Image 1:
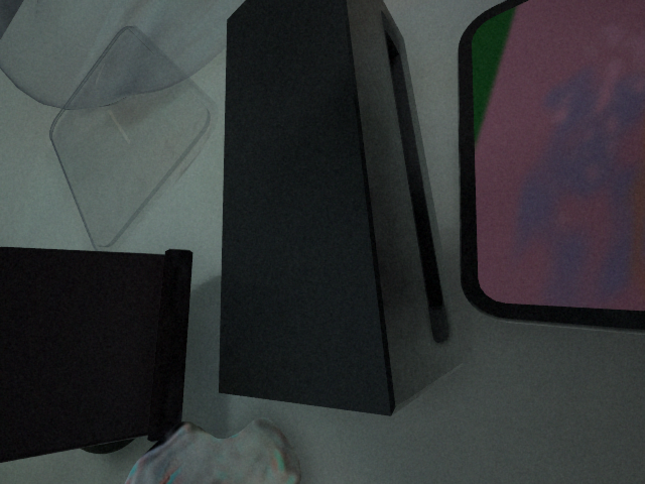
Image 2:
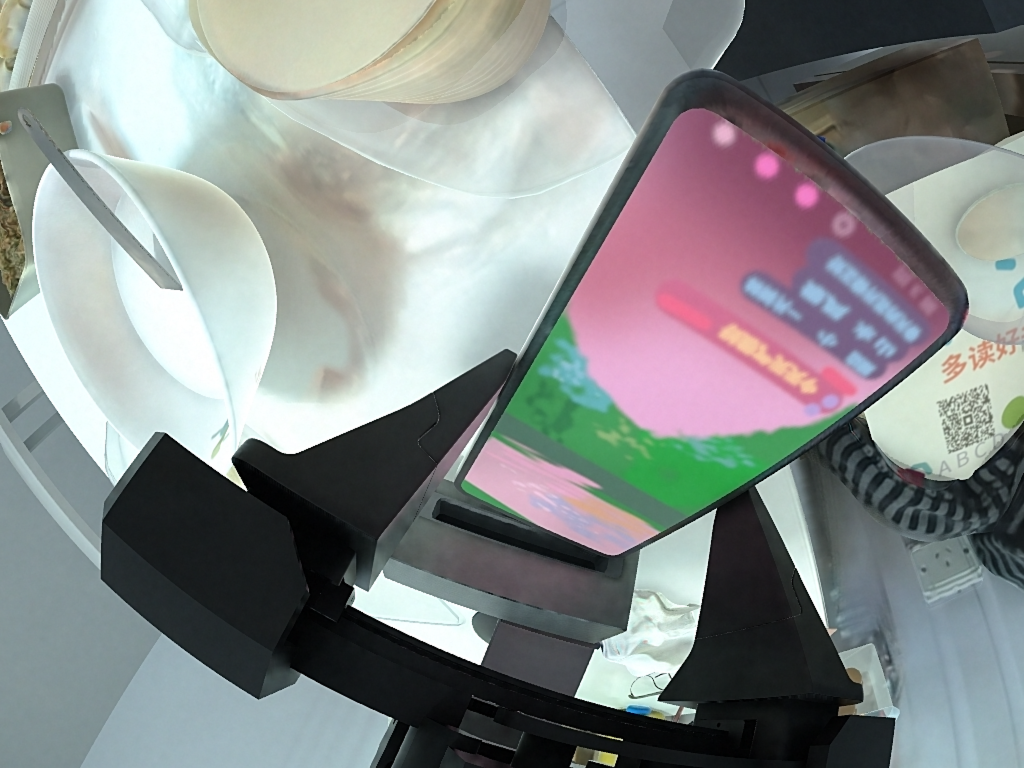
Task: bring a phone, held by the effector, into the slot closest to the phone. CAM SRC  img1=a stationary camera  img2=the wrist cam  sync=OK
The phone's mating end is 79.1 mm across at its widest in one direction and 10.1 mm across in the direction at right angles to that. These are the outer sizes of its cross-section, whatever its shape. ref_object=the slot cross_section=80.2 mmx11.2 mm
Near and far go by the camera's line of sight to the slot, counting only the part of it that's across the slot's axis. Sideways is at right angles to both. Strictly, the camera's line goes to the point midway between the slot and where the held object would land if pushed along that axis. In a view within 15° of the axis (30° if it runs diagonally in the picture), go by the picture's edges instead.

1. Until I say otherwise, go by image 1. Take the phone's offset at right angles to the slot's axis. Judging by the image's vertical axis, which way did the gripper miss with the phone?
Down

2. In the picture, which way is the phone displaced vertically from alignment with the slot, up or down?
Down

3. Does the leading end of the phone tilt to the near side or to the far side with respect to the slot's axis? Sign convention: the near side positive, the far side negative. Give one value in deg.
-5

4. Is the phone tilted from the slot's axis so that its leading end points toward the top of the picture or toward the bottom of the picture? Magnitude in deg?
8° up

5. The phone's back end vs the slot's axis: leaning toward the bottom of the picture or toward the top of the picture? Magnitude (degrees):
8° down

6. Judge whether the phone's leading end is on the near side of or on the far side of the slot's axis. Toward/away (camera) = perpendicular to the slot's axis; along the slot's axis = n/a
Far side

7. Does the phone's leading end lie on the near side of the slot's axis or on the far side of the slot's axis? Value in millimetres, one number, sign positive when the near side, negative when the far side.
-3
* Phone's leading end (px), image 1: (461, 161)
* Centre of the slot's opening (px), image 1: (411, 157)
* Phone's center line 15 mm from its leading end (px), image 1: (532, 146)
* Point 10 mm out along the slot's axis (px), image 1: (450, 142)
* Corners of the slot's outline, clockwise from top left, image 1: (384, 27), (399, 53), (444, 309), (430, 310)
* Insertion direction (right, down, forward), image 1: [-0.80, 0.21, 0.57]
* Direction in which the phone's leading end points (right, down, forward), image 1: [-0.79, 0.06, 0.61]
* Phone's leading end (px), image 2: (538, 519)
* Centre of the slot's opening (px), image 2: (522, 536)
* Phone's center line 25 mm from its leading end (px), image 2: (562, 498)
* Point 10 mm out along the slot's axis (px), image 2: (527, 528)
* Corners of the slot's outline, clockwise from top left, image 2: (439, 495), (610, 550), (605, 573), (430, 517)
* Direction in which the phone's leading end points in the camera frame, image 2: [-0.32, 0.56, 0.77]
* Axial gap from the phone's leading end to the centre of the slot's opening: 11 mm
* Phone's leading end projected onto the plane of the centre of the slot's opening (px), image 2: (532, 528)
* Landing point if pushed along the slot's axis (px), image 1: (420, 175)

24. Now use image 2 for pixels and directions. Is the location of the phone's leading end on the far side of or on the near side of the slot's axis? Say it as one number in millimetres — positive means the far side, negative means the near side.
+6

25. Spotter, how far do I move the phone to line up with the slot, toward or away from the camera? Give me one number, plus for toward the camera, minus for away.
+6 mm
